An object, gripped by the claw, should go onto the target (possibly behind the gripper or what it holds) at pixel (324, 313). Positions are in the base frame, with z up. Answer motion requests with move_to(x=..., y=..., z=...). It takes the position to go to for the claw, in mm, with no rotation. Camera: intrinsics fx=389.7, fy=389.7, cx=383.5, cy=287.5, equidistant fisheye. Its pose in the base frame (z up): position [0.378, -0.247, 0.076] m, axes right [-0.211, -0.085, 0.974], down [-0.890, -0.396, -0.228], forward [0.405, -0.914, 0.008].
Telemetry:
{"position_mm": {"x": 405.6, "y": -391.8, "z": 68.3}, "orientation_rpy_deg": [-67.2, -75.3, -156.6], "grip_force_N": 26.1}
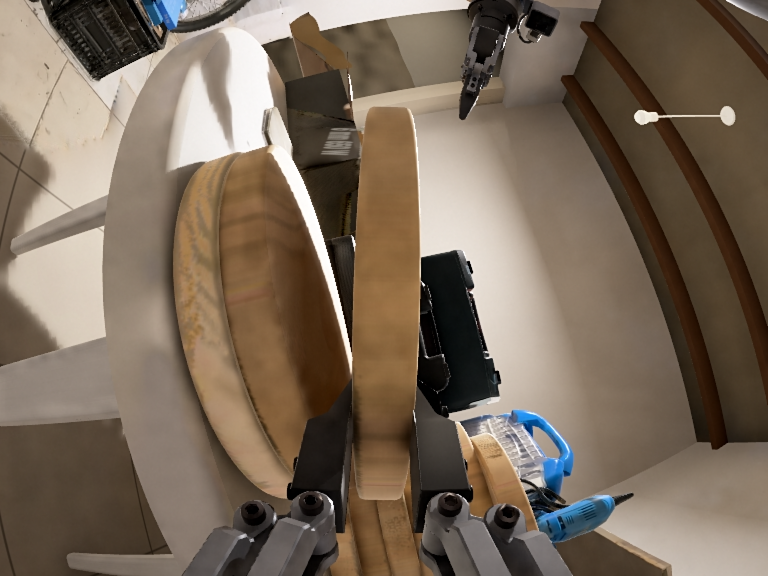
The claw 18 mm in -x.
move_to(x=387.6, y=-391.8, z=68.3)
